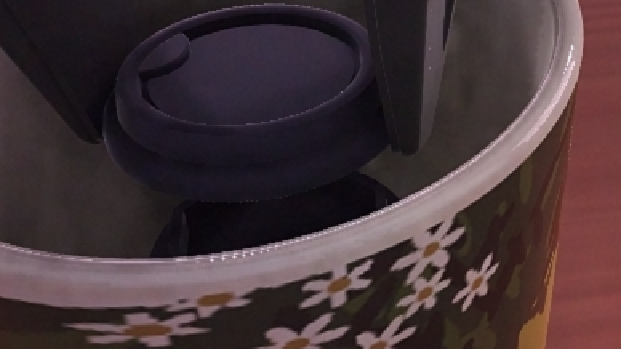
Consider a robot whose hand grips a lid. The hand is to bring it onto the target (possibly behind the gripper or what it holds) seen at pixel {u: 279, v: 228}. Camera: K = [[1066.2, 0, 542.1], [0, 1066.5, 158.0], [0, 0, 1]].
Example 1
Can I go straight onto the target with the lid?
Not yet. Swing the lid's tail end 5 deg to the near side, pivoting on its bottom. Move the lid 2.6 mm to the near side. Then push it straight on.
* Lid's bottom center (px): (259,113)
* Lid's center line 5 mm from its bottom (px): (253,78)
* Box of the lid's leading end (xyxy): [105, 41, 407, 203]
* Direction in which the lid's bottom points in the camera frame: [-0.01, 0.81, 0.58]
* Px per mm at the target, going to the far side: 5.2
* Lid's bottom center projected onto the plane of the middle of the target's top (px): (281,214)
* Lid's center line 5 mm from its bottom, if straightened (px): (253,80)
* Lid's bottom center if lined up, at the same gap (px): (258,126)
